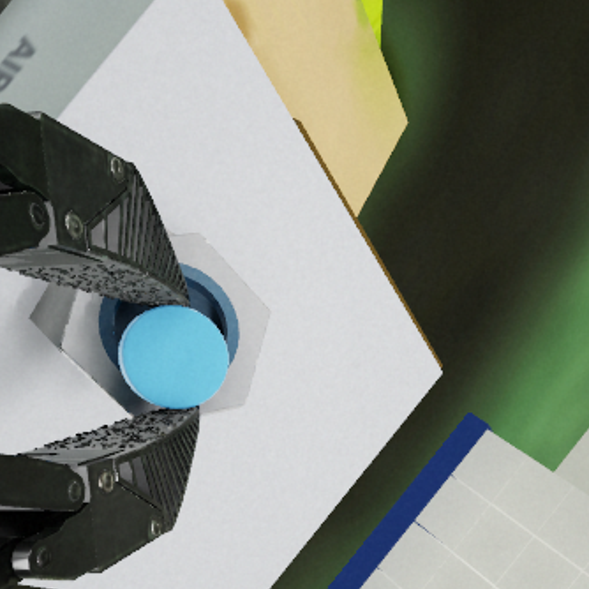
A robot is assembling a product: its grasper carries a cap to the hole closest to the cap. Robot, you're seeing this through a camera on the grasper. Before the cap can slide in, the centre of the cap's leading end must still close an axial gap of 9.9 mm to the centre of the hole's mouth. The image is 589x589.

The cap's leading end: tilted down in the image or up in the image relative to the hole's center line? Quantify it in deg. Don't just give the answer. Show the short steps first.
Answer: Leading end at (172, 358)
10 mm back along its center line: (175, 358)
If it were straight, that would be at (173, 353)
The difference has a component of 4.8 px down in the image
At about 3.09 px/mm, that's 4.8 / 3.09 = 1.6 mm
Its back end leans asin(1.6 / 10) = 9° that way, so its leading end points up in the image
Answer: Up, 9 deg
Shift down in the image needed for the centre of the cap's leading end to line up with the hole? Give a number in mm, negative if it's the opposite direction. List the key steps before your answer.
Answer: Leading end at (172, 358), hole at (171, 327)
Gap along the axis ≈ 9.9 mm
Pushed straight in, it lands at (170, 363)
Its miss has a component of 35.3 px down in the image
Scale that way ≈ 2.82 px/mm
Offset = 35.3 / 2.82 = 12.5 mm
Answer: -12.5
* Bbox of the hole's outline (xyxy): [112, 272, 227, 382]
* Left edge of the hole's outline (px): (112, 322)
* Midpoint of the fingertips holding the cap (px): (177, 358)
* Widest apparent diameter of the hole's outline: 118 px
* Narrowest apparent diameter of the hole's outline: 106 px
